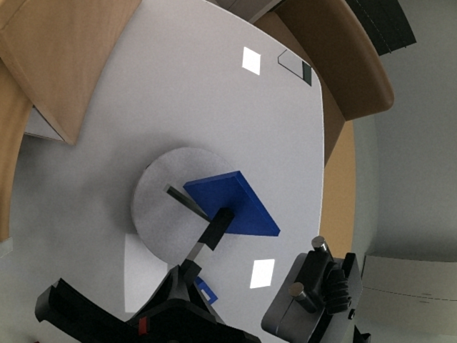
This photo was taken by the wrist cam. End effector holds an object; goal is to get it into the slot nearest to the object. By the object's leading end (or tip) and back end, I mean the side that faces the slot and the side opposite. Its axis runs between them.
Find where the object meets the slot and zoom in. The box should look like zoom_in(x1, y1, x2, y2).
zoom_in(130, 140, 280, 290)
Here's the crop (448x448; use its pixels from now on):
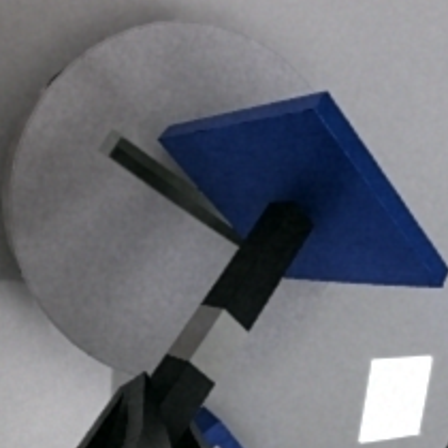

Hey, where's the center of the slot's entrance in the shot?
(197, 204)

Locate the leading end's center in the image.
(226, 207)

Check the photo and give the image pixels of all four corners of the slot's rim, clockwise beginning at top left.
(121, 135), (277, 245), (266, 264), (108, 155)

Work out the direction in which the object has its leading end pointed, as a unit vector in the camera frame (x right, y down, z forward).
[-0.69, 0.16, 0.70]

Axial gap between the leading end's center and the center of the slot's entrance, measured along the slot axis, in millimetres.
6.9 mm

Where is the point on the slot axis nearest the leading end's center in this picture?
(204, 206)

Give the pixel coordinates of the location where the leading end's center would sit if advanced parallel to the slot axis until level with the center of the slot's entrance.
(218, 205)

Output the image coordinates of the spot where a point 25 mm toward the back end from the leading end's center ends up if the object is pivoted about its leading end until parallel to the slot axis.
(257, 212)

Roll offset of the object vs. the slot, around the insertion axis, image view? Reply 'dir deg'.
cw 11

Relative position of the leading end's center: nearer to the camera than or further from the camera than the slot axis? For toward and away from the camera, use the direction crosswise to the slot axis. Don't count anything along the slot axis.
further

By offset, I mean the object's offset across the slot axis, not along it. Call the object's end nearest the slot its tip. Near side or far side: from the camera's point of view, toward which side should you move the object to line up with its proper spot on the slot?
Near side

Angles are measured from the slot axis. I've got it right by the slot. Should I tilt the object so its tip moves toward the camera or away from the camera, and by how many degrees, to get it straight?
Tip away from the camera, 12°

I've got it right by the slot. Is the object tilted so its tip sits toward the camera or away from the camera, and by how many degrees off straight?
Tip toward the camera, 12°
